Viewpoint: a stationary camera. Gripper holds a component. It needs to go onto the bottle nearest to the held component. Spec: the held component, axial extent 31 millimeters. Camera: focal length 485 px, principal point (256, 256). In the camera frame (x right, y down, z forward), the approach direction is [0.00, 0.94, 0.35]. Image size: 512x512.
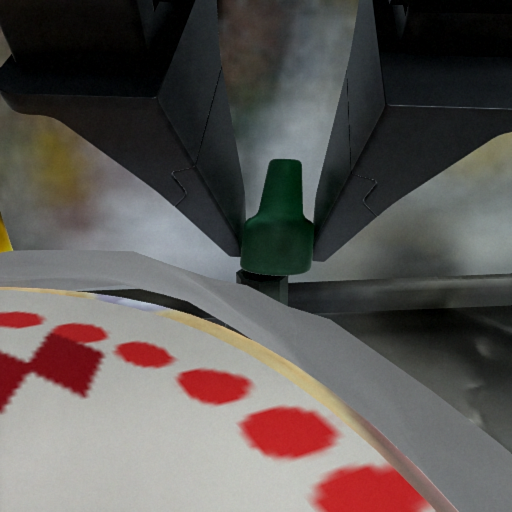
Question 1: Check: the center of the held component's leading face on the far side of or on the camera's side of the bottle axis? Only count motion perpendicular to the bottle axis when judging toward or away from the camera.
Camera's side
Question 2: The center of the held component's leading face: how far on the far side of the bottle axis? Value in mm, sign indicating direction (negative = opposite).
-9.3
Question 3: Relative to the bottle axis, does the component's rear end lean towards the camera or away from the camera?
Away
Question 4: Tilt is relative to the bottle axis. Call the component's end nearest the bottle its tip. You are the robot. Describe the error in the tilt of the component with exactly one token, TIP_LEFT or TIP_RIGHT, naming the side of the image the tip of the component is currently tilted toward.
TIP_LEFT
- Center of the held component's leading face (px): (275, 269)
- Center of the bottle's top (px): (261, 273)
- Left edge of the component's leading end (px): (239, 267)
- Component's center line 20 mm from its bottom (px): (278, 198)
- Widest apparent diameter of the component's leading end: 71 px
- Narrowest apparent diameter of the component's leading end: 14 px
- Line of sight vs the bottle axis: 67.4°
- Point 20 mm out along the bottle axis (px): (261, 209)
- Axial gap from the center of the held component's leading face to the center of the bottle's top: 5.1 mm
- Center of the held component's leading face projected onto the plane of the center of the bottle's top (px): (275, 285)
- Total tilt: 10.9°
